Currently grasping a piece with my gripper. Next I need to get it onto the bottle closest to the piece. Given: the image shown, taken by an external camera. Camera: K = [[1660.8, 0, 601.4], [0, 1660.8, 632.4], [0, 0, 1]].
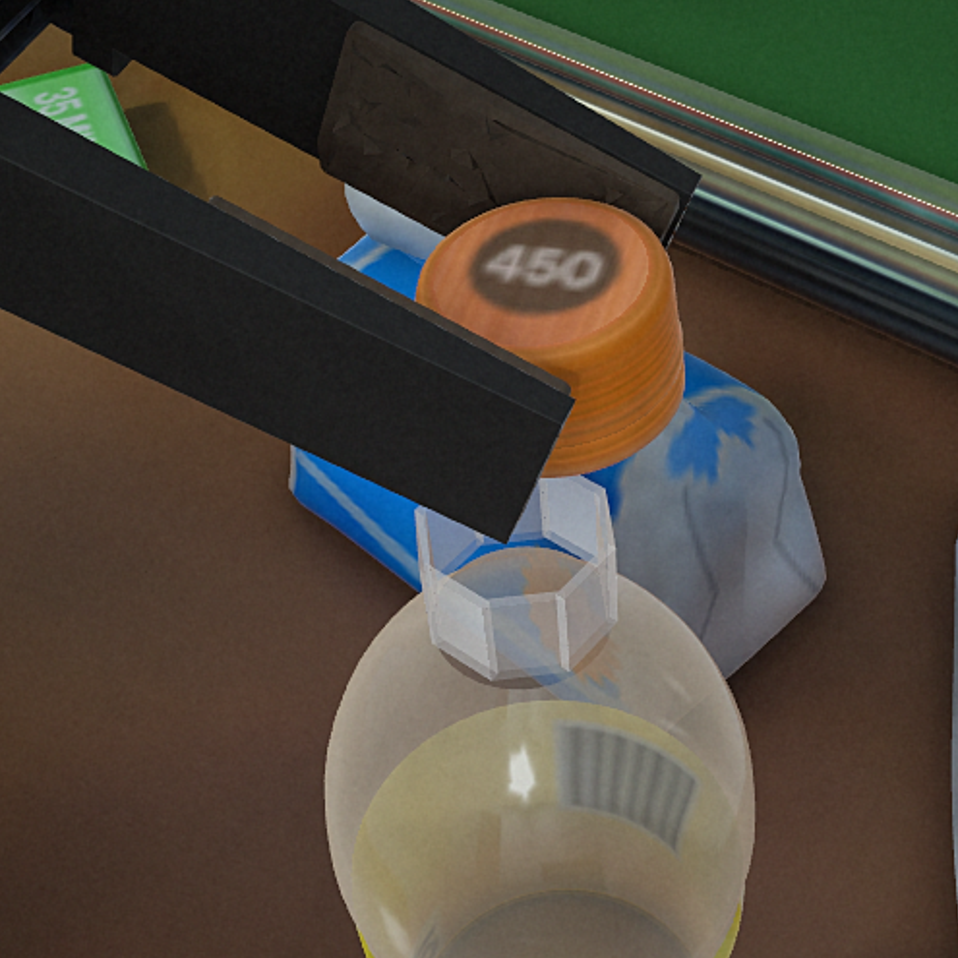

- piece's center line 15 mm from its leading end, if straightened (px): [554, 296]
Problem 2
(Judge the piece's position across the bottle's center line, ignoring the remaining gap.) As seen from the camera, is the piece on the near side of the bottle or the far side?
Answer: far
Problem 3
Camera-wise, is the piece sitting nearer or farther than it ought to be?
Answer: farther
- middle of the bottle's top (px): [514, 528]
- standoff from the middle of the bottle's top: 11.3 mm
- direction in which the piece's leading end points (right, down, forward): [0.10, 0.61, 0.78]
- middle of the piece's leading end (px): [559, 388]
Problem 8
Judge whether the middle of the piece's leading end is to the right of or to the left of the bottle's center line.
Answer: right
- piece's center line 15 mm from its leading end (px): [545, 296]
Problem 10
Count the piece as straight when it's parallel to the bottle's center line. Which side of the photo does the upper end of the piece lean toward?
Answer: The left.
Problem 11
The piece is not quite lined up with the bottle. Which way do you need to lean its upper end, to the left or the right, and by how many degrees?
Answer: To the right, 4°
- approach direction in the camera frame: [0.02, 0.61, 0.79]
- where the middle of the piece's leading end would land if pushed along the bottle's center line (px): [563, 450]
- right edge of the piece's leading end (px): [684, 371]
